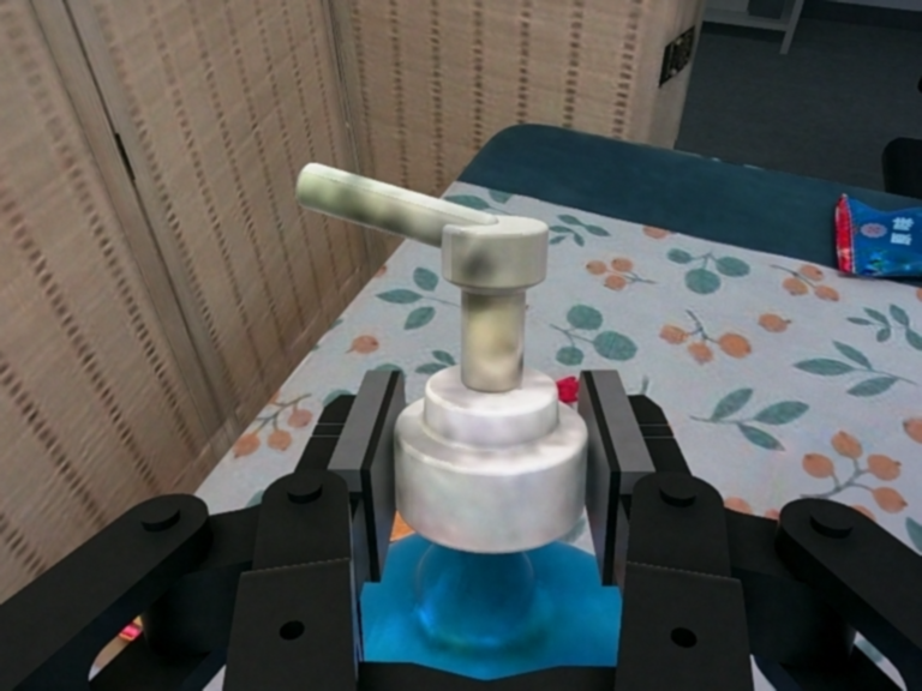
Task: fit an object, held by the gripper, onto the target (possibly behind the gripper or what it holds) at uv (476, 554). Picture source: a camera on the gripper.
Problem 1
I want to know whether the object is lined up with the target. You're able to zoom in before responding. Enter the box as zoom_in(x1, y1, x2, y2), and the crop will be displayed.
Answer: zoom_in(150, 181, 660, 691)
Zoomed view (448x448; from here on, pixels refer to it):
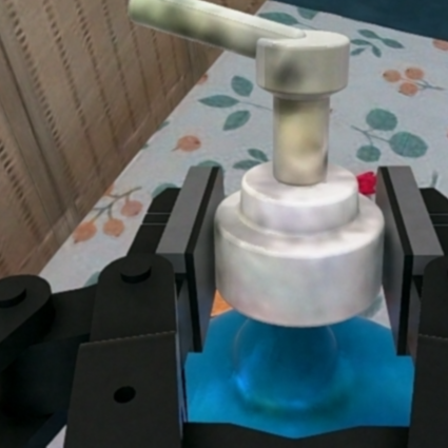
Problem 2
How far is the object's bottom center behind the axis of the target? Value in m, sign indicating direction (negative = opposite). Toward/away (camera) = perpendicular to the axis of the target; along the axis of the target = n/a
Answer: -0.0112
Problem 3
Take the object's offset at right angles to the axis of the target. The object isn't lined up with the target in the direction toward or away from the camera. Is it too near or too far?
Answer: Too near
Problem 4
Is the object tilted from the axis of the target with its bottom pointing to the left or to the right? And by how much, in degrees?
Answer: 1.1° right
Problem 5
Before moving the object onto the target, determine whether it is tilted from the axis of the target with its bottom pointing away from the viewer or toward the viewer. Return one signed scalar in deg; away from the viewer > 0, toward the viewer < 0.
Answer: -24.7
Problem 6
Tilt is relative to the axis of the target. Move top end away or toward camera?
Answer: toward
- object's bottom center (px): [297, 279]
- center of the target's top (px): [286, 327]
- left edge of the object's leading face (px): [215, 276]
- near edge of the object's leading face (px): [295, 329]
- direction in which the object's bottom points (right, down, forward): [-0.01, 0.94, 0.33]
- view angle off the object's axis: 58.6°
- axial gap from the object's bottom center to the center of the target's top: 0.0403 m
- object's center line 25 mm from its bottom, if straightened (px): [301, 204]
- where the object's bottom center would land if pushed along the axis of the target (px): [292, 366]
